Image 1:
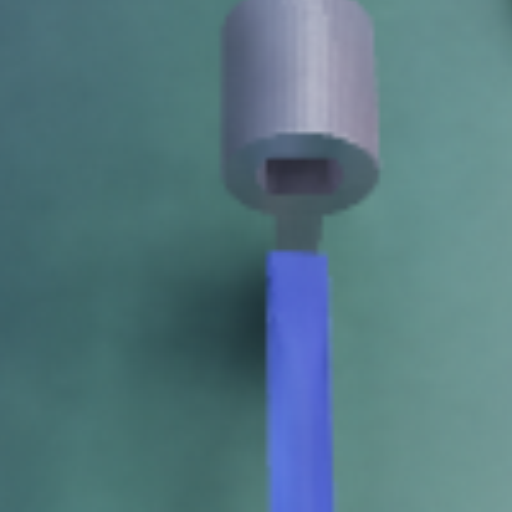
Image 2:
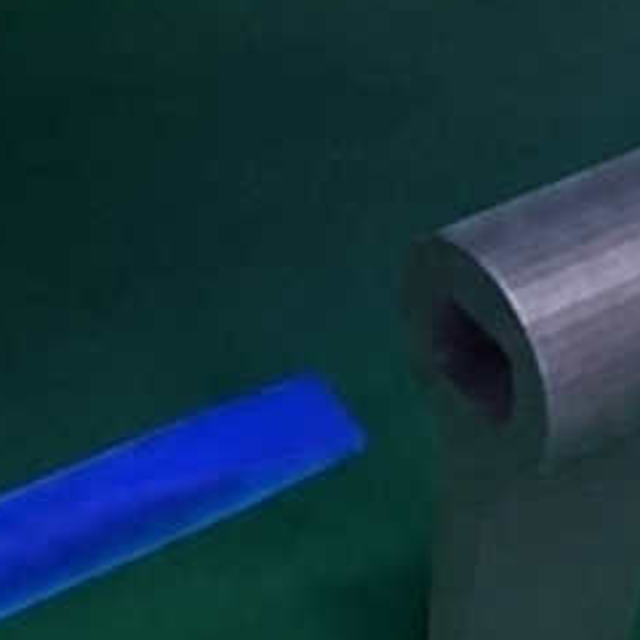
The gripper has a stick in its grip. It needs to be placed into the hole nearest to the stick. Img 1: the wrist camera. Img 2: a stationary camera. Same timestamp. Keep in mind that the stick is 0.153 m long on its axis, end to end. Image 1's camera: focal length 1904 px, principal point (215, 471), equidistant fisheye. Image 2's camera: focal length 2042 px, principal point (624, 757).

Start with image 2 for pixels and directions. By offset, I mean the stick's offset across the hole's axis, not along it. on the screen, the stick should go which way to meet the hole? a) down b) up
a
